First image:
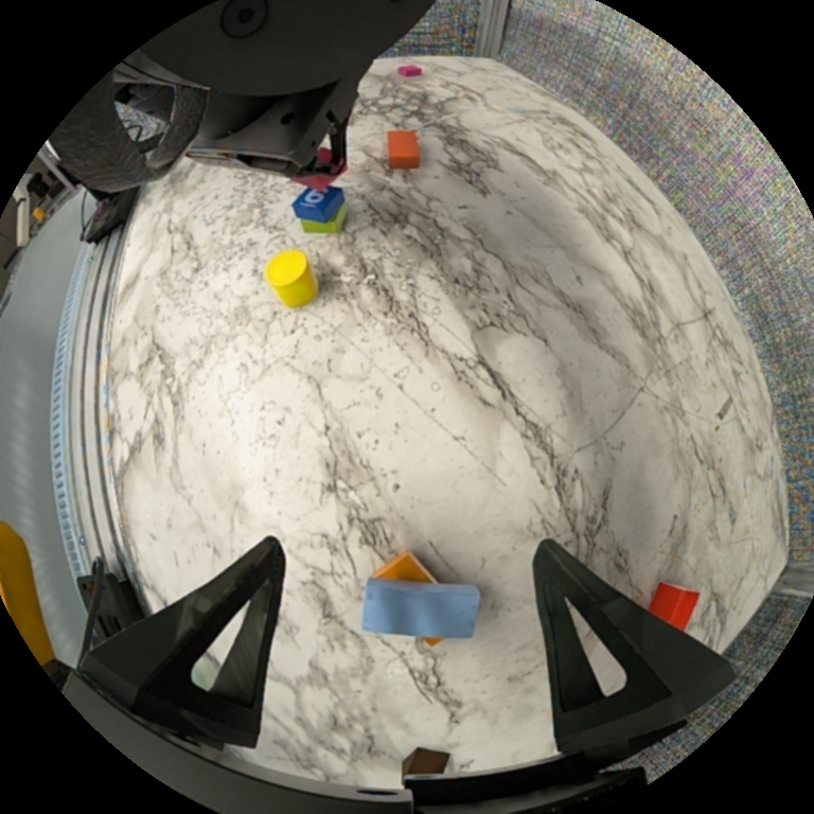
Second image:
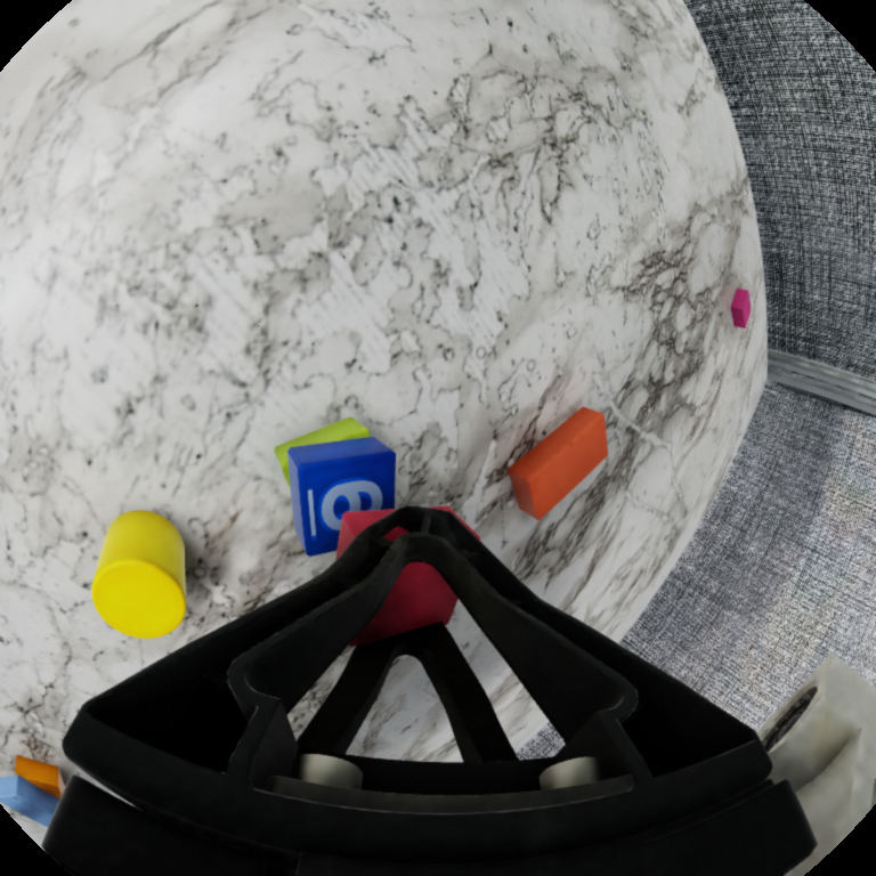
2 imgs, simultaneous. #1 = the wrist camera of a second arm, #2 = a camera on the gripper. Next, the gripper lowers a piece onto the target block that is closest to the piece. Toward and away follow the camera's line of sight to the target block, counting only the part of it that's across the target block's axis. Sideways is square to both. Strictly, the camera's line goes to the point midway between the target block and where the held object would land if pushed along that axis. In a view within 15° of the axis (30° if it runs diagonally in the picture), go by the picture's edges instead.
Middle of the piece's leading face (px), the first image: (318, 174)
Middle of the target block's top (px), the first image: (316, 195)
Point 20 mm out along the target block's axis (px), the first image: (311, 175)
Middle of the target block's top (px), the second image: (350, 506)
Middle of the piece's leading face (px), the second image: (387, 556)
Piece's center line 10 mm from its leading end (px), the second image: (404, 581)
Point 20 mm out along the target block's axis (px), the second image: (379, 541)
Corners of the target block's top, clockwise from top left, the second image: (297, 465), (397, 450), (395, 537), (306, 559)
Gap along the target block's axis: 20 mm
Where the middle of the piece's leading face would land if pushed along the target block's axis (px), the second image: (358, 520)
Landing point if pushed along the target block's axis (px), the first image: (323, 194)

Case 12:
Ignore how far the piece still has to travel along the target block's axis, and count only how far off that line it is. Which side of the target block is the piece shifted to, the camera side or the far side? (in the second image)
The far side, 6 mm.

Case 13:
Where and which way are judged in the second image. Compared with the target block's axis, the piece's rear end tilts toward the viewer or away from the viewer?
Away

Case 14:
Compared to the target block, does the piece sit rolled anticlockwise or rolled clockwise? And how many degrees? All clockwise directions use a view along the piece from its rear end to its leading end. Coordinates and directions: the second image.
9.1 deg clockwise

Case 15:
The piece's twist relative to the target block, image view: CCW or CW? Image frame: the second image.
CW

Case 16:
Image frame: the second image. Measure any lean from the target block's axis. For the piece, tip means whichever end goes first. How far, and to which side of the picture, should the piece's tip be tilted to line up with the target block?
4.1° to the left

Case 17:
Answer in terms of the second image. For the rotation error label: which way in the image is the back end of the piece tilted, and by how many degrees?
Left, 4.1°
